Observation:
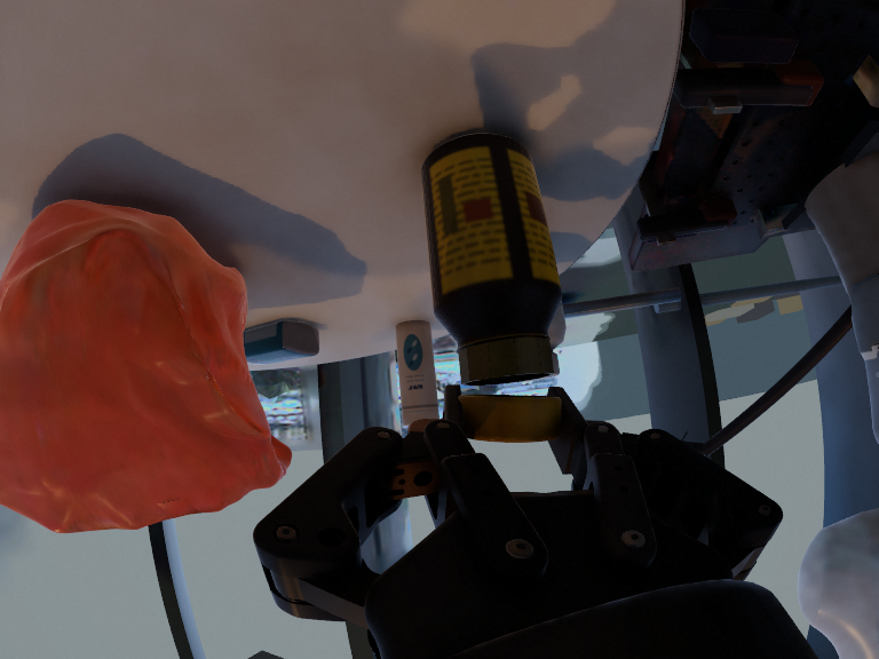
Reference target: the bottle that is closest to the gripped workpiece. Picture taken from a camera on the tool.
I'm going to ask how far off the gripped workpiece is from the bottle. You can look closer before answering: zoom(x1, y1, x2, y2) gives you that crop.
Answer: zoom(420, 310, 600, 490)
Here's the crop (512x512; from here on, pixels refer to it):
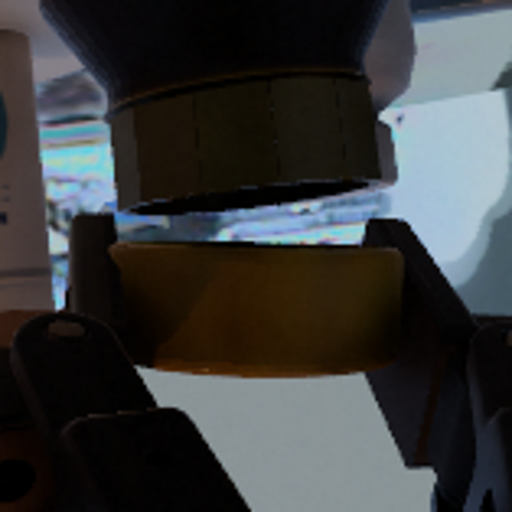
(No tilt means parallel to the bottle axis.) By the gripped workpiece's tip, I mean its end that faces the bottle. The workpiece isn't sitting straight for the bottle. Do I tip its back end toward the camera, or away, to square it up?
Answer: Toward
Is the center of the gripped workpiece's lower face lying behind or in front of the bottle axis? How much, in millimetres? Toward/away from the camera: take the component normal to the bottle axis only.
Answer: Hard to tell from this view: somewhere between 7 mm in front and 15 mm behind. I'd look again from closer, or from another side.
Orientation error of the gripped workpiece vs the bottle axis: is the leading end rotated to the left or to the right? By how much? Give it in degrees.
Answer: 9° right
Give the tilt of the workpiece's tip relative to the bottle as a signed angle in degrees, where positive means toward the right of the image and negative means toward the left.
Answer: +9°
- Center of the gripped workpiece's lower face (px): (254, 243)
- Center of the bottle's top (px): (251, 200)
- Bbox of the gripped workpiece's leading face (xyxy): [106, 237, 403, 249]
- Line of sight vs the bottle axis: 85°
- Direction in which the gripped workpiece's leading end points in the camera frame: [0.05, -0.99, 0.14]
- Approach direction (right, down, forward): [-0.09, -0.97, 0.23]
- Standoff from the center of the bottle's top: 6 mm
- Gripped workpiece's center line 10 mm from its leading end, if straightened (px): (262, 314)
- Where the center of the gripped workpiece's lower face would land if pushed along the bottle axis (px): (250, 204)
